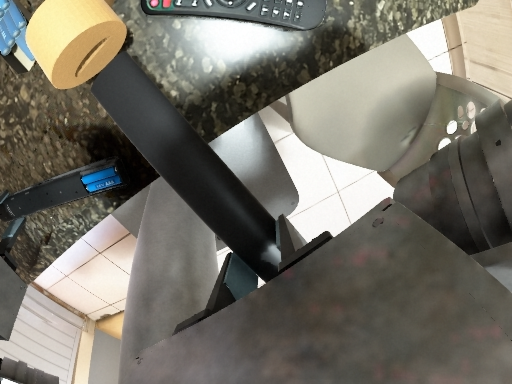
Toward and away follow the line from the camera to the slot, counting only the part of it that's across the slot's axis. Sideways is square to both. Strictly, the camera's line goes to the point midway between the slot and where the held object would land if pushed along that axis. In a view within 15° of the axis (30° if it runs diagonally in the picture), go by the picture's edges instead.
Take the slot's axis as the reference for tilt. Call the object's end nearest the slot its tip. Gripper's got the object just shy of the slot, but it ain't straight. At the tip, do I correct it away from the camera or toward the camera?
Toward
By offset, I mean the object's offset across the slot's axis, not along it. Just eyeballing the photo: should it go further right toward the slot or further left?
It should go further left.
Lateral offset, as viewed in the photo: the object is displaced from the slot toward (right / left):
Right
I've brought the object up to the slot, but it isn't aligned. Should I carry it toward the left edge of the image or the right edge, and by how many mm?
The left edge, 1.6 mm
